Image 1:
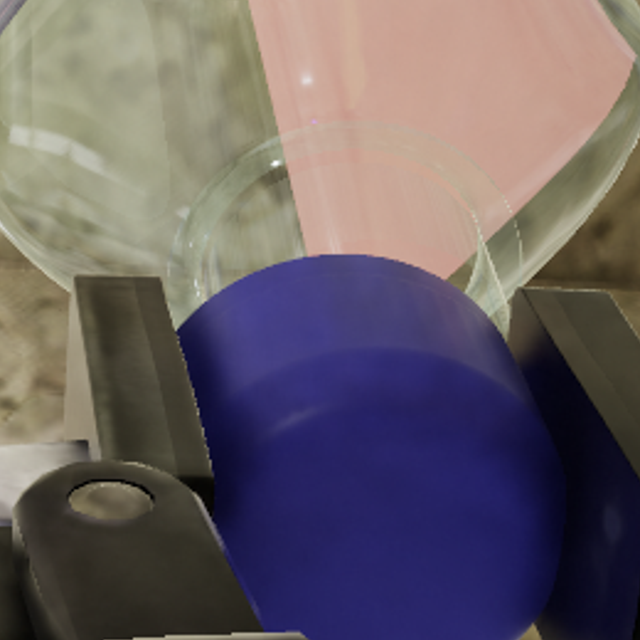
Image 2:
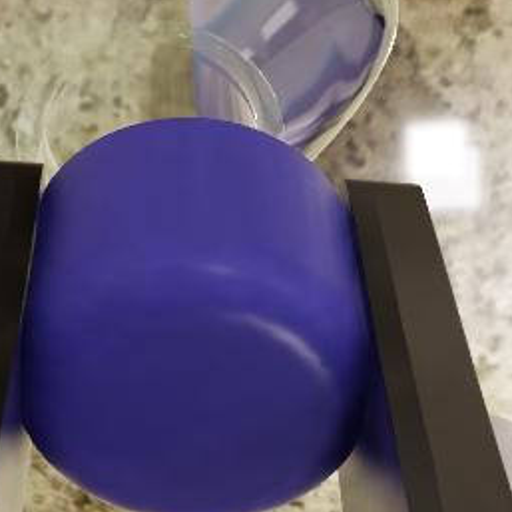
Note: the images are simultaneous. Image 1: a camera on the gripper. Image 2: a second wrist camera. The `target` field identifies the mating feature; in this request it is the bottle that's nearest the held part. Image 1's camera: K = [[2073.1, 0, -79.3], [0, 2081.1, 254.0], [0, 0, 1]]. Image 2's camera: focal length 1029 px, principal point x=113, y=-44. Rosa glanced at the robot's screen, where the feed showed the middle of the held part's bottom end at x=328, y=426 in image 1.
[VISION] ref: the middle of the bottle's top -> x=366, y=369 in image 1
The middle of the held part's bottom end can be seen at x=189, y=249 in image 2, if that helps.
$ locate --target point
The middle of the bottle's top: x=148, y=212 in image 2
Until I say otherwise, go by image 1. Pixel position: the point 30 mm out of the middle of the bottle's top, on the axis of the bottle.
x=426, y=604
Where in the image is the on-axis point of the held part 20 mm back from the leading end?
x=372, y=561
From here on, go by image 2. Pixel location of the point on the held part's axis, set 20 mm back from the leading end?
x=190, y=418
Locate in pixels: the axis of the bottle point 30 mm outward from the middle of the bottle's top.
x=145, y=427
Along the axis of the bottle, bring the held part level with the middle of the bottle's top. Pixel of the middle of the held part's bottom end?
x=187, y=207
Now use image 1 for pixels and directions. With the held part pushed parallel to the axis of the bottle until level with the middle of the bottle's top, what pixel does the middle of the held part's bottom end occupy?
x=317, y=375
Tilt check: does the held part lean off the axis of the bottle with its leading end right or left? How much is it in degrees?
left, 3°
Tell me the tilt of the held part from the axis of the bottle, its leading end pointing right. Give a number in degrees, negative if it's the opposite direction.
-3
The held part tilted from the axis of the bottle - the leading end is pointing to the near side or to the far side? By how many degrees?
far side, 6°
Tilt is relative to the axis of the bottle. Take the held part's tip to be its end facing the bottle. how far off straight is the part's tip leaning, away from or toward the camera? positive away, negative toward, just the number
+6°
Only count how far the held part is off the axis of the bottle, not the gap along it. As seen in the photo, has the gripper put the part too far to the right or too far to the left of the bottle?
It has put it too far to the left.
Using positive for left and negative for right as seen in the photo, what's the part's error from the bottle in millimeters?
+4.1 mm
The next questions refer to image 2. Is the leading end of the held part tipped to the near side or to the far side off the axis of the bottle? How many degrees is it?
near side, 6°
